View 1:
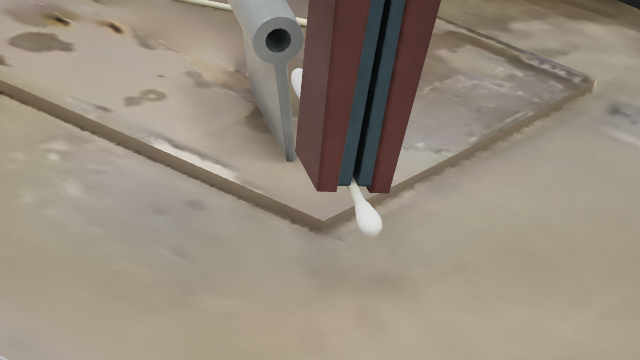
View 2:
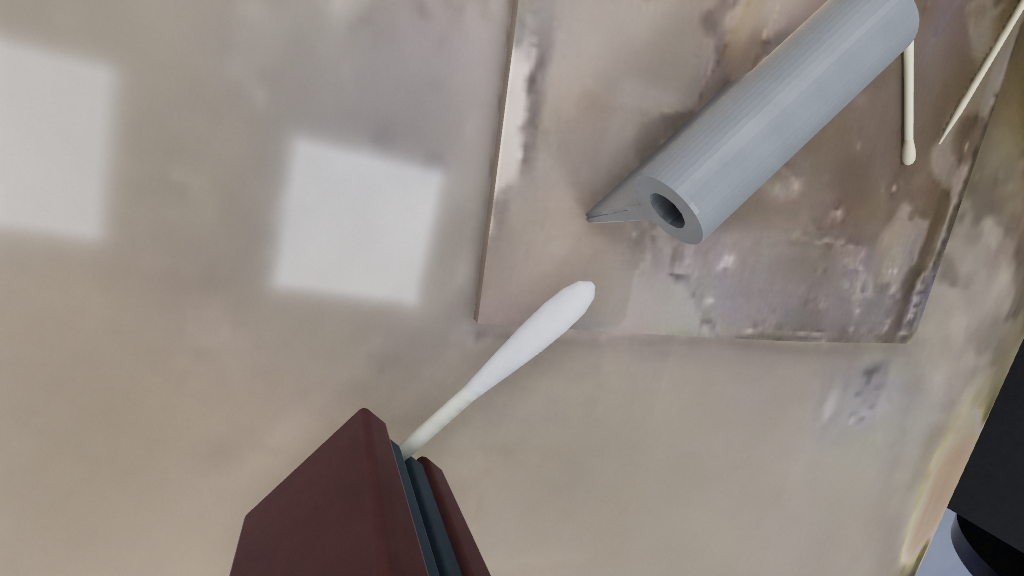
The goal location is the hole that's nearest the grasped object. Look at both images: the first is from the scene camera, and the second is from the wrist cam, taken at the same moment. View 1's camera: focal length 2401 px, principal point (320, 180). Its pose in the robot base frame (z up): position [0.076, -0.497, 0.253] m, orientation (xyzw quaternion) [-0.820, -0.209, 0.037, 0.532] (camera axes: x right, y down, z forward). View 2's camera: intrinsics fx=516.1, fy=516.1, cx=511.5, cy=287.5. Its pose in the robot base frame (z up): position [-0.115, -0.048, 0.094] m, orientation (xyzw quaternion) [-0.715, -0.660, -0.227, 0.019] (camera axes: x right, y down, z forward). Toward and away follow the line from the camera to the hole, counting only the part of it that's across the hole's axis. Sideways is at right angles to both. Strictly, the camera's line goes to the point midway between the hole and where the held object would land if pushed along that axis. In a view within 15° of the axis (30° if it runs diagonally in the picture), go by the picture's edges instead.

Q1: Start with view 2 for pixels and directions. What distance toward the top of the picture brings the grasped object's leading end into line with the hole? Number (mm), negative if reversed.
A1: 0.4
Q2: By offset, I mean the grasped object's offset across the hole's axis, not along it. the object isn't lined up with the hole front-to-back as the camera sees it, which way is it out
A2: back, away from the camera
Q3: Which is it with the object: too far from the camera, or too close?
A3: Too far from the camera, 2.2 mm.
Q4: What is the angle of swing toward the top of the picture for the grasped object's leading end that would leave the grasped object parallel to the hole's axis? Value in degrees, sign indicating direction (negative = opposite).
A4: 1
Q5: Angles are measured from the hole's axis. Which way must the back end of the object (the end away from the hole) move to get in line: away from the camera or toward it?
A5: Toward it
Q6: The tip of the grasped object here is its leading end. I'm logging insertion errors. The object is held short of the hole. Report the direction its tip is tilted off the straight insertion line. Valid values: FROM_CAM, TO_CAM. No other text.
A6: TO_CAM
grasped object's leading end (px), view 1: (296, 71)
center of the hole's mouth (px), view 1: (278, 40)
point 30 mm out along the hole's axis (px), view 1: (308, 95)
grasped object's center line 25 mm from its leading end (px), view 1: (322, 124)
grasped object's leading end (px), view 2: (592, 283)
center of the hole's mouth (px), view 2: (666, 210)
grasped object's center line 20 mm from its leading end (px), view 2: (483, 381)
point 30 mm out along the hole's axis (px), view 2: (504, 362)
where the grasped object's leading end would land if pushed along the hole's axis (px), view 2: (664, 217)
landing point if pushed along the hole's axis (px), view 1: (283, 47)
